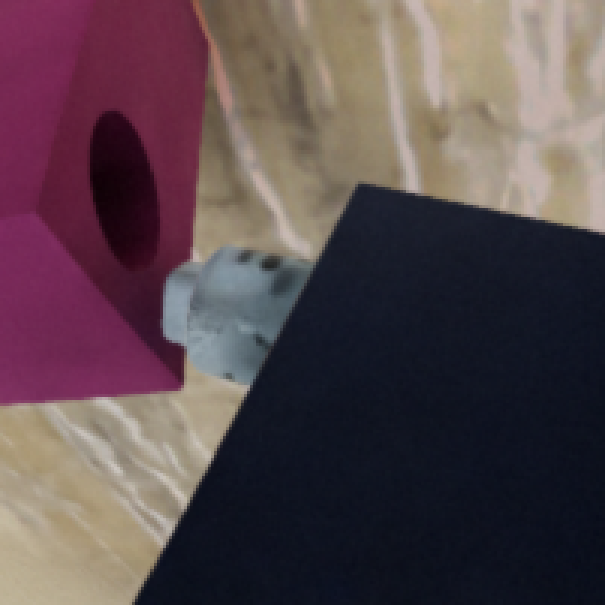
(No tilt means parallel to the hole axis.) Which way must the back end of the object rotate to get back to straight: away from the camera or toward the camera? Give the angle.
Away from the camera, 4.9°

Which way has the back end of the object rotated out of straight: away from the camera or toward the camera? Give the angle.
Toward the camera, 4.9°

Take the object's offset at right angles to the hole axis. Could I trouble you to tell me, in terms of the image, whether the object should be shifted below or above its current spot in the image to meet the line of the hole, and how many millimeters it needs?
Above, 12.0 mm

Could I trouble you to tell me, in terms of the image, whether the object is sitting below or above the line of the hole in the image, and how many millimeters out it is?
Below, 12.0 mm

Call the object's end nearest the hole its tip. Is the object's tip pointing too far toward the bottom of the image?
No

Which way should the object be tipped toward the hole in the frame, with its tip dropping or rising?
dropping

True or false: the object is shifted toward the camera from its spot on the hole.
False

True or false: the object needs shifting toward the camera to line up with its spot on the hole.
True
